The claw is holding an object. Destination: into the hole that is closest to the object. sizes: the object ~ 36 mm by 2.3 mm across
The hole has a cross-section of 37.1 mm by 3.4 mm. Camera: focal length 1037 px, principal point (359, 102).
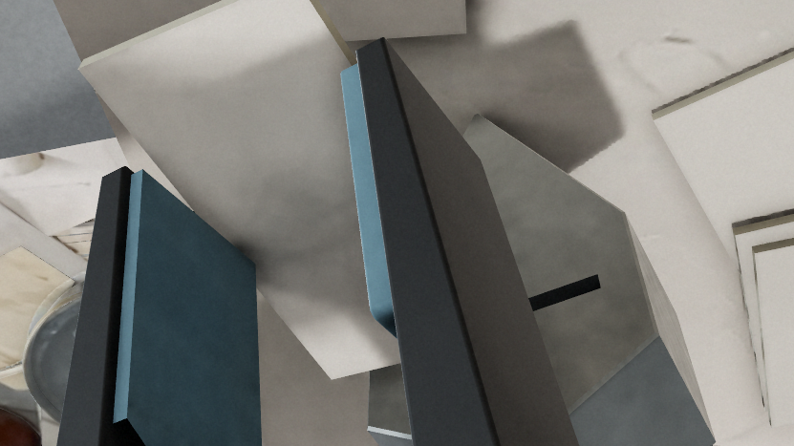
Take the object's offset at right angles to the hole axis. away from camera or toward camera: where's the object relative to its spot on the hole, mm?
toward camera, 3 mm
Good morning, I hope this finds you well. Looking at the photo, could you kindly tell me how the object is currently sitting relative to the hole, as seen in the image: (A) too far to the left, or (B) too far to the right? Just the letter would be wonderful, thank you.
A
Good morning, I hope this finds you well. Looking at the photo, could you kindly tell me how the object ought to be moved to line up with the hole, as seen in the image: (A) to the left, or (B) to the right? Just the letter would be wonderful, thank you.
B
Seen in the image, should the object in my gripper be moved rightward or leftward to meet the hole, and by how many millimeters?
Rightward, 14 mm
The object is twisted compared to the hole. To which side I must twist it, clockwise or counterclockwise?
Counterclockwise
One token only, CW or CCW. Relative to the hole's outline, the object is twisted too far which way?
CW
